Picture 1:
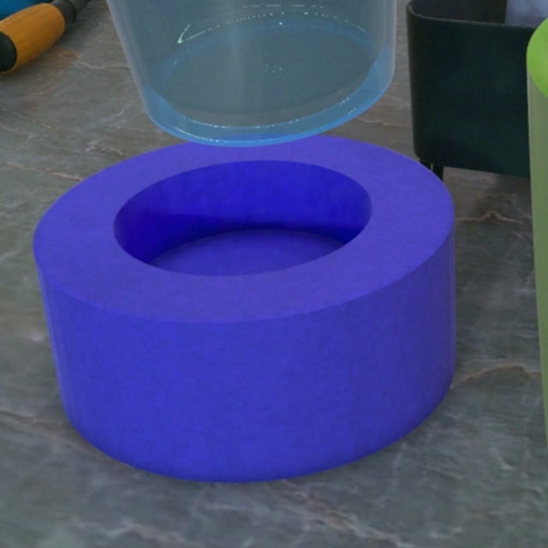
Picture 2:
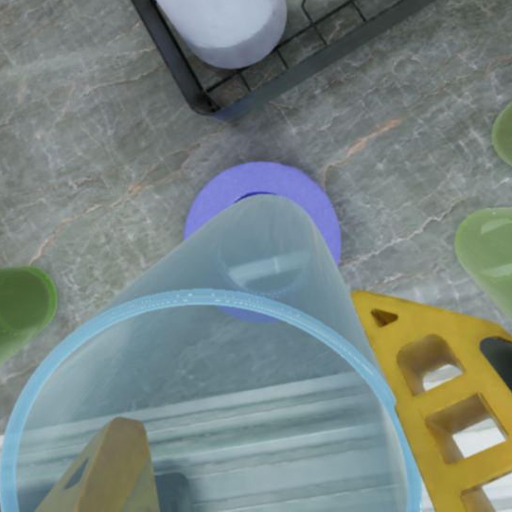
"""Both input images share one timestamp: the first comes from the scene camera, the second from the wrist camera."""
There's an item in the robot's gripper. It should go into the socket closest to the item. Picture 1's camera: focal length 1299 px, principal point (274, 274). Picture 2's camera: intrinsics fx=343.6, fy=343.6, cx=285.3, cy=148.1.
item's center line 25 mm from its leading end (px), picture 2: (262, 262)

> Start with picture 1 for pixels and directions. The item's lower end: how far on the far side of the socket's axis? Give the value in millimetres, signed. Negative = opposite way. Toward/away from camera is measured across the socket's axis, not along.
-5.8

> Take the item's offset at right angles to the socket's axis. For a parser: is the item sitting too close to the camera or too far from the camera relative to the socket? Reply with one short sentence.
It is too close to the camera.

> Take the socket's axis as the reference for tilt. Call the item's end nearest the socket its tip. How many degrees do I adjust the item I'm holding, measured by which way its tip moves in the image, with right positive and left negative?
-4°

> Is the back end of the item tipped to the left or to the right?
left
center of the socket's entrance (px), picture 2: (260, 241)
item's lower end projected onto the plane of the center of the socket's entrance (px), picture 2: (274, 233)

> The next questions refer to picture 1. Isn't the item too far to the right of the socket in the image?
Yes
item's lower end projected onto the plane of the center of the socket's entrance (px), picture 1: (279, 219)
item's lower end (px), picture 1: (268, 83)
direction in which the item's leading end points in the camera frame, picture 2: [0.02, -0.07, 1.00]
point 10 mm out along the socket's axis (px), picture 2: (257, 244)
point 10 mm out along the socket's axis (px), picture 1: (239, 179)
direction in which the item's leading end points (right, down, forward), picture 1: [0.14, 0.80, 0.58]
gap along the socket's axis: 38.3 mm
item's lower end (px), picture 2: (266, 246)

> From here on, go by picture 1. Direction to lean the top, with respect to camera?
Away from the camera.

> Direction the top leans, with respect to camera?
Toward the camera.
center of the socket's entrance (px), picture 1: (242, 213)

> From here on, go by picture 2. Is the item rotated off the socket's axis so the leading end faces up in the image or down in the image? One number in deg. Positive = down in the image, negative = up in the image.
-7

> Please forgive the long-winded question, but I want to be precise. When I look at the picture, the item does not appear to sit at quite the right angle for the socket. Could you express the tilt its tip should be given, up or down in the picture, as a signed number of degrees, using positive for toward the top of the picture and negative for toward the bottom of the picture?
-7°
